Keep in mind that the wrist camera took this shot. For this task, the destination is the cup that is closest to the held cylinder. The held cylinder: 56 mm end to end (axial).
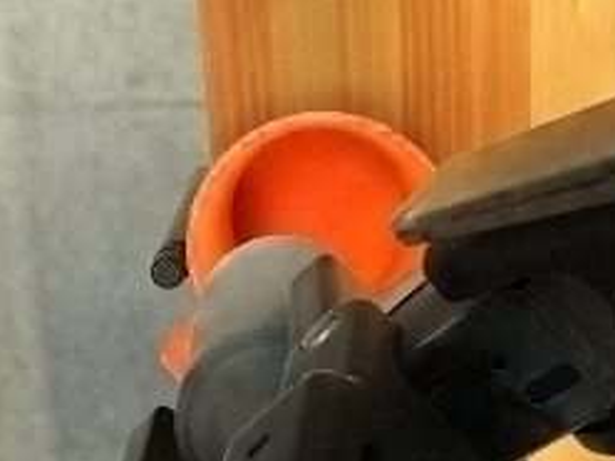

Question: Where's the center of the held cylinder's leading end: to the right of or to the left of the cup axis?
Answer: left
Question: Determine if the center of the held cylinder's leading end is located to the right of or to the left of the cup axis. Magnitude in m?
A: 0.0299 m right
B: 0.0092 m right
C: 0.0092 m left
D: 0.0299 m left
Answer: C
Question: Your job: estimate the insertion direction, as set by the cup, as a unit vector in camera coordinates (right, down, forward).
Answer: [-0.07, -0.33, 0.94]
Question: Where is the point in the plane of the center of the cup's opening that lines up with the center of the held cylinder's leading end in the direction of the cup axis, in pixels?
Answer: (280, 247)
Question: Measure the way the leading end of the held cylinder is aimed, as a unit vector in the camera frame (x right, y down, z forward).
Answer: [-0.06, -0.34, 0.94]
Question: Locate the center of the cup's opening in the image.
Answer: (324, 251)
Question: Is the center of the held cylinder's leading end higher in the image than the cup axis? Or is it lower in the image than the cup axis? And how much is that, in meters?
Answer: higher, 0.0010 m
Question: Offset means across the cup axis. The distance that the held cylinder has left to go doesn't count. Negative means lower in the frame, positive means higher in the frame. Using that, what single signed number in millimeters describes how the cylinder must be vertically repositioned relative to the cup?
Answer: -1.0 mm
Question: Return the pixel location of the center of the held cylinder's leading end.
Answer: (281, 315)
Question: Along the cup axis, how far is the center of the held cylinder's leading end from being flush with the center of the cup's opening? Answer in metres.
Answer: Can't tell exactly from nearly end-on: roughly 0.0480 to 0.0750 m. A side view would settle it.
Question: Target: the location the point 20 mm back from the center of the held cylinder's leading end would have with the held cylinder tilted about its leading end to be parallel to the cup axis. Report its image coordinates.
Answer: (282, 350)
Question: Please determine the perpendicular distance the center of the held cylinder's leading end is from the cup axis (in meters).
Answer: 0.0093 m
